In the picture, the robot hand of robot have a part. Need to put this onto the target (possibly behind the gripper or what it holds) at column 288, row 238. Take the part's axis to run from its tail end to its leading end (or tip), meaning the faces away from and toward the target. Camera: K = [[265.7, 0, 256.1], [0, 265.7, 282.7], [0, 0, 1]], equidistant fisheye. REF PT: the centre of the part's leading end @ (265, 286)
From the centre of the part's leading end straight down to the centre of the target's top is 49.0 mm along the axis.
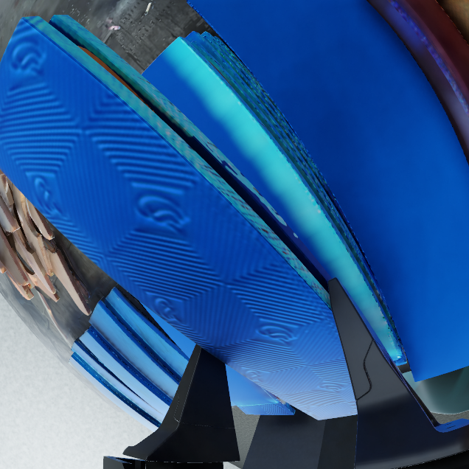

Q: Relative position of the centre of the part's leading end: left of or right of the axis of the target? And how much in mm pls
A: 1.5 mm left
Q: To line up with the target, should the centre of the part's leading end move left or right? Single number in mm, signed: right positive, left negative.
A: 1.5
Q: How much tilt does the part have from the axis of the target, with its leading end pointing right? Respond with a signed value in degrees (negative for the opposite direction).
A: -12
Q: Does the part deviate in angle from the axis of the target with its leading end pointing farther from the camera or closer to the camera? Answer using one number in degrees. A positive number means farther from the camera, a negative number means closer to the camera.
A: -7
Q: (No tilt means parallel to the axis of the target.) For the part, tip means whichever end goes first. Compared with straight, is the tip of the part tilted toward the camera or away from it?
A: The tip is tilted 7° toward the camera.
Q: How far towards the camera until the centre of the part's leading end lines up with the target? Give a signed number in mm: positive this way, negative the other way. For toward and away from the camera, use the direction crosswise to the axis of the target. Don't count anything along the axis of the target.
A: 1.9
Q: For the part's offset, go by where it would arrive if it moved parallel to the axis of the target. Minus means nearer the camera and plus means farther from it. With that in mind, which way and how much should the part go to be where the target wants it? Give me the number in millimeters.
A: -1.9 mm
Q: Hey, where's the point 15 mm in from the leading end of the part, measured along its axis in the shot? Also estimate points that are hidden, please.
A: (262, 311)
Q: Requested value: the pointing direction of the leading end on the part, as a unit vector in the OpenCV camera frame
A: [0.11, -0.72, 0.68]
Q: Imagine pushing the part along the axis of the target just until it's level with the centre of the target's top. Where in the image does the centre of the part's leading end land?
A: (284, 240)
